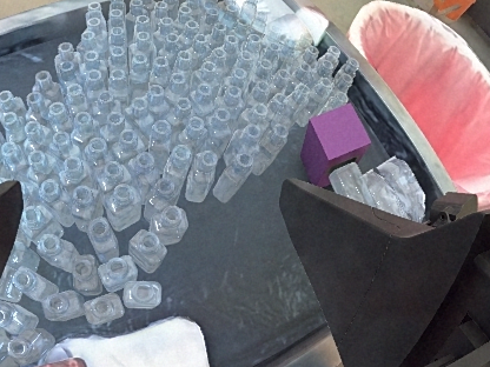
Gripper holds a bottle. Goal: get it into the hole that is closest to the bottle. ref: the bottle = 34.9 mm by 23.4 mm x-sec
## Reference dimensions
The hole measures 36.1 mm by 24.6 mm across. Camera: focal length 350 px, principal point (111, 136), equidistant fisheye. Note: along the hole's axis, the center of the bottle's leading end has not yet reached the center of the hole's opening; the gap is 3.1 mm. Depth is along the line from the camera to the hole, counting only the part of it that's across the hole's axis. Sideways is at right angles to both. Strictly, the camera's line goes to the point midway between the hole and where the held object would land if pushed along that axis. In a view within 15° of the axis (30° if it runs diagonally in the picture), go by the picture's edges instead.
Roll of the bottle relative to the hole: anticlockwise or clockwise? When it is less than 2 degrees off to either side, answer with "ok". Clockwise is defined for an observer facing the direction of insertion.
Clockwise
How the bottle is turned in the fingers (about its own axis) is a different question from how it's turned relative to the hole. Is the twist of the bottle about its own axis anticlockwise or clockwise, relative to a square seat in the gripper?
Anticlockwise
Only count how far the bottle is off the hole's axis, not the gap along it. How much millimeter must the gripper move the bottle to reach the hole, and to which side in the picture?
3 mm to the right
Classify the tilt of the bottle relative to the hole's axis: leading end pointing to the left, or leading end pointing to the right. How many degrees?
Left, 3 degrees
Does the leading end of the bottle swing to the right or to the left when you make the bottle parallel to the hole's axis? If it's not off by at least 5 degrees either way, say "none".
none
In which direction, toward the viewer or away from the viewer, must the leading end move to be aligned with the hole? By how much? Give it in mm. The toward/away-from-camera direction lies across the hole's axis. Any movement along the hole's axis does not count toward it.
Unclear from this view: probably between 15 mm toward and 9 mm away. I'd look again from closer, or from another side.
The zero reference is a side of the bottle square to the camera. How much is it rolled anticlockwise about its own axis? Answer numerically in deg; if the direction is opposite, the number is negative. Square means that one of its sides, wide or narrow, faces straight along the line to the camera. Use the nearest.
-33
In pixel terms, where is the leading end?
(341, 169)
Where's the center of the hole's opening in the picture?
(342, 165)
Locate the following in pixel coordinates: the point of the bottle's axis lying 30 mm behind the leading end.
(352, 192)
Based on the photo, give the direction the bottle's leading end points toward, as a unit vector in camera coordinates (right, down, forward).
[-0.23, -0.84, 0.50]
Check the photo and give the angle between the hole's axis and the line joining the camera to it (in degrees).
76 degrees
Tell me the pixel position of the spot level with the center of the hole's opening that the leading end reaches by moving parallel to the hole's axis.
(340, 166)
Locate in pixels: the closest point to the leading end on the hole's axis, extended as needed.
(343, 167)
